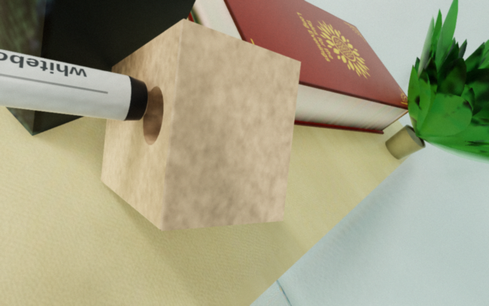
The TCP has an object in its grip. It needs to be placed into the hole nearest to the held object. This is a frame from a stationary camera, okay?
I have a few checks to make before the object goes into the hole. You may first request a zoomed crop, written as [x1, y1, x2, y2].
[0, 10, 200, 210]
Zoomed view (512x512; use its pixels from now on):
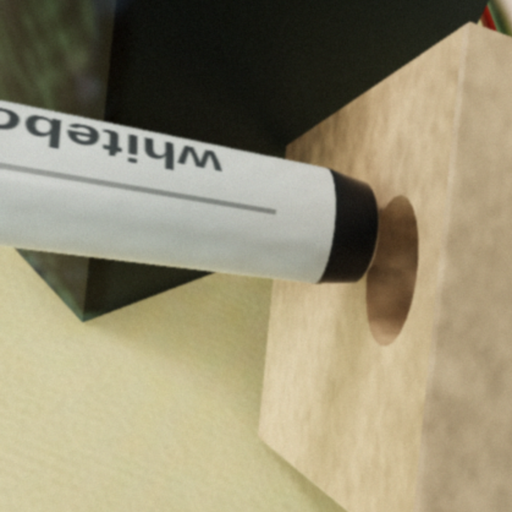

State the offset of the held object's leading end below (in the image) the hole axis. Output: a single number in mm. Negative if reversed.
-4.6

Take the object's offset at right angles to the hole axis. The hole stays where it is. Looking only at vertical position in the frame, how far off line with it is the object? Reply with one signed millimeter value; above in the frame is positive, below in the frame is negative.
+4.6 mm

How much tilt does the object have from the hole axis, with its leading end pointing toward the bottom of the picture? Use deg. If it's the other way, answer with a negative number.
-1

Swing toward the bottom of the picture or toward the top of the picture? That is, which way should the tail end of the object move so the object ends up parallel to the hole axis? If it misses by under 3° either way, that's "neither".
neither
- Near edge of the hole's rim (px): [416, 276]
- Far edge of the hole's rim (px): [367, 266]
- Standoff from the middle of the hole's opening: 1.4 mm
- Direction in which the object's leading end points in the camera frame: [0.80, 0.06, 0.60]
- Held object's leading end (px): [365, 233]
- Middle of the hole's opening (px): [390, 271]

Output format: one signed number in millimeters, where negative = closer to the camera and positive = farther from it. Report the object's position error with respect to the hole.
8.7

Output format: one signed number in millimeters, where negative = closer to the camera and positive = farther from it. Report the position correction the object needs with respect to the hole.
-8.7
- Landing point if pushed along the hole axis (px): [375, 235]
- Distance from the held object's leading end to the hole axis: 9.8 mm
